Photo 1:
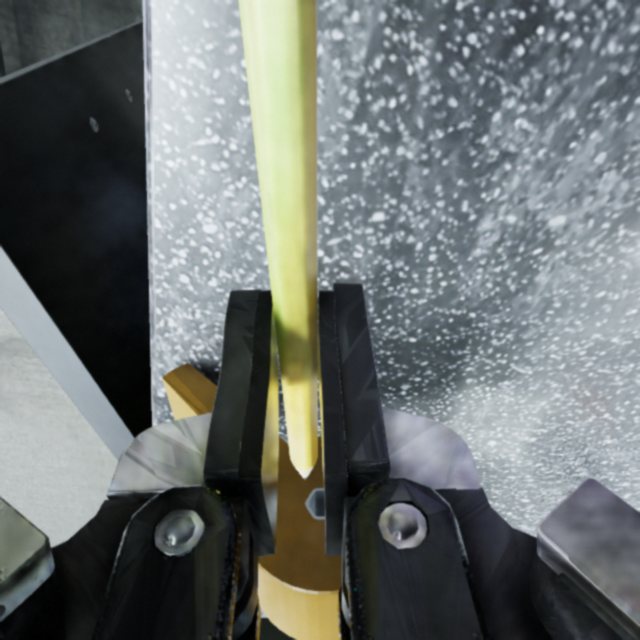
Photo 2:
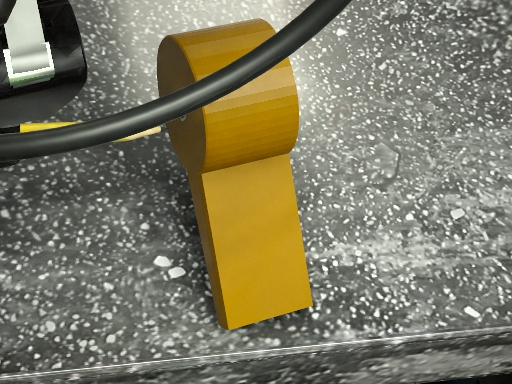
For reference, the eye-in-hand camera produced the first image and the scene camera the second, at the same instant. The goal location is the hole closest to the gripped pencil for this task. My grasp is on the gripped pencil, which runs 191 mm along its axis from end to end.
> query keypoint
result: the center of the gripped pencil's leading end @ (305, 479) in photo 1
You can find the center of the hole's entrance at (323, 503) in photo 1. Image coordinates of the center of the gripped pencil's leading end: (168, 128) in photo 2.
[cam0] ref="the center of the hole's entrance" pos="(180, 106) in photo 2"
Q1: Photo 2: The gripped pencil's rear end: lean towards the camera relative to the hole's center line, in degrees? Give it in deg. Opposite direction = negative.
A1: 10
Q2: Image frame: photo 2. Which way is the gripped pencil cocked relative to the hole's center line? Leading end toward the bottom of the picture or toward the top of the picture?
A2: Down
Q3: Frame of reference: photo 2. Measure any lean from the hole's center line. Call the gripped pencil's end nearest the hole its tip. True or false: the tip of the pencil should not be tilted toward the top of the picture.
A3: False
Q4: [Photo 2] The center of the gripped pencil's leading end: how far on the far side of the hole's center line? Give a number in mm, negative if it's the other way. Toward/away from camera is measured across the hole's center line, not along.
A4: 0
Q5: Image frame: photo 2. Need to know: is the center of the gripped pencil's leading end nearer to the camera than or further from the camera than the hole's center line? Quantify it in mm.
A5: 0 mm
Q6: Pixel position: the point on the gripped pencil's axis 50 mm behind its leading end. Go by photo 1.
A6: (300, 391)
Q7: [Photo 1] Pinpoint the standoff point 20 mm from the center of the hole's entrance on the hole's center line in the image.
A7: (323, 461)
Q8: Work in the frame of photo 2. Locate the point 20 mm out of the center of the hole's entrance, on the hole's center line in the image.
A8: (125, 118)
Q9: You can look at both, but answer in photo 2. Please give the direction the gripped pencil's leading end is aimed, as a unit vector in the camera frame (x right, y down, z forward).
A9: [0.87, -0.07, 0.49]
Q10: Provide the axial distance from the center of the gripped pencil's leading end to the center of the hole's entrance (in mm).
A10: 6 mm
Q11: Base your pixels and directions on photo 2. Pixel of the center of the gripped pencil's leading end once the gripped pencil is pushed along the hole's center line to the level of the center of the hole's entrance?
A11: (184, 125)
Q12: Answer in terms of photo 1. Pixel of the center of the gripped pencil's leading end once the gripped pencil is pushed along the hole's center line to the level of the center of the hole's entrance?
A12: (305, 490)
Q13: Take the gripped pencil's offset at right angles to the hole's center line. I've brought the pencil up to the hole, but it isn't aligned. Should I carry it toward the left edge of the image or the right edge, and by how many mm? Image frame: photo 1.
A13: The right edge, 5 mm
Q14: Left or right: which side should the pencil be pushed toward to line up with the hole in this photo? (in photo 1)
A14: right
